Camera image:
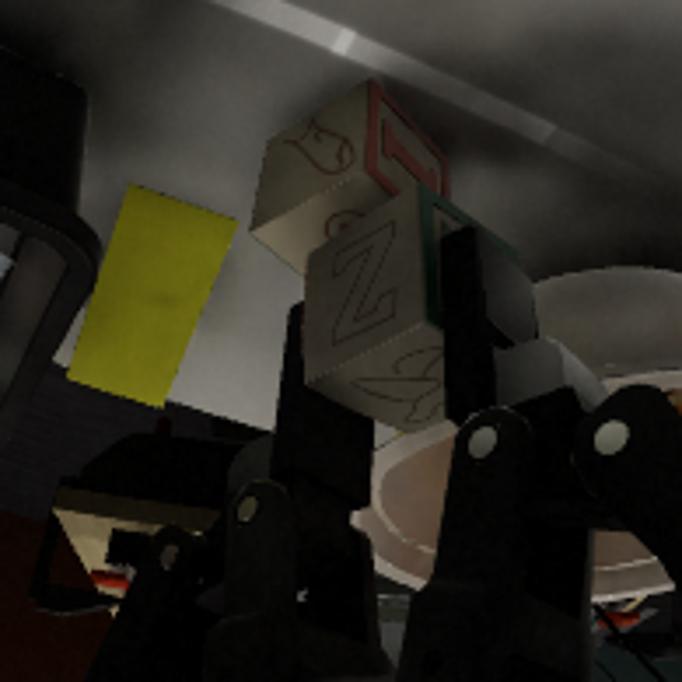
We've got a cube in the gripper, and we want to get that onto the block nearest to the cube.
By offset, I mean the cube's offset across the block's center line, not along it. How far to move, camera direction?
3.1 mm away from the camera.

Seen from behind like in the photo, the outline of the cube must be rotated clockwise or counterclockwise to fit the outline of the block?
clockwise

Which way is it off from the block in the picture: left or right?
Right

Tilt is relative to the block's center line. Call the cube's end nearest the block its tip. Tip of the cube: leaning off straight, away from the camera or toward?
Toward

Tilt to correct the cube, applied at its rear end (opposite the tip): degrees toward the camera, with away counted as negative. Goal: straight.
4°

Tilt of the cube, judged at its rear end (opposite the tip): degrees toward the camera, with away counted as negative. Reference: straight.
-4°

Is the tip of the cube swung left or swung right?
It's swung left.

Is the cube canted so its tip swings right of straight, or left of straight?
Left

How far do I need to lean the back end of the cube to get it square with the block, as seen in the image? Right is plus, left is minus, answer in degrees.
-2°
